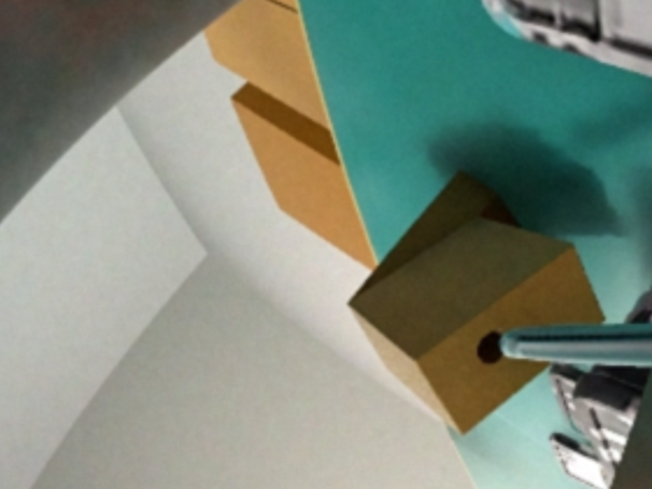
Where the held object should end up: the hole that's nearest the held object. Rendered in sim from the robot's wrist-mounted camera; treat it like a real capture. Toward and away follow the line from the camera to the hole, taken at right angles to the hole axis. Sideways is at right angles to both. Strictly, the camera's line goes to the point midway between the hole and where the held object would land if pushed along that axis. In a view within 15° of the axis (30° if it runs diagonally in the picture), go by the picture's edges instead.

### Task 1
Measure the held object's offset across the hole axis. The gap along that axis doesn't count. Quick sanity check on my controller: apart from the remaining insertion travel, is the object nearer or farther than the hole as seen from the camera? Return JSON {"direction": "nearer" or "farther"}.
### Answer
{"direction": "nearer"}
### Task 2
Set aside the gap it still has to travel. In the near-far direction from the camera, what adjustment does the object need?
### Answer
Move it farther from the camera.
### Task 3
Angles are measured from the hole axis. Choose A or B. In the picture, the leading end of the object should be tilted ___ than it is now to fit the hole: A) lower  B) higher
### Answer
B
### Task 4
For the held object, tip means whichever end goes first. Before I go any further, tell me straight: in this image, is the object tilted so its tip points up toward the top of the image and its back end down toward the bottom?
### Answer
No
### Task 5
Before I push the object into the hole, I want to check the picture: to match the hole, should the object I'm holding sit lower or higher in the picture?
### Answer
lower
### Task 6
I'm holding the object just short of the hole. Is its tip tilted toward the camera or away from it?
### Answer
Away from the camera.
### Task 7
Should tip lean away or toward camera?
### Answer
toward
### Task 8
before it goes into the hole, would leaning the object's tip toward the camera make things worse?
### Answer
no
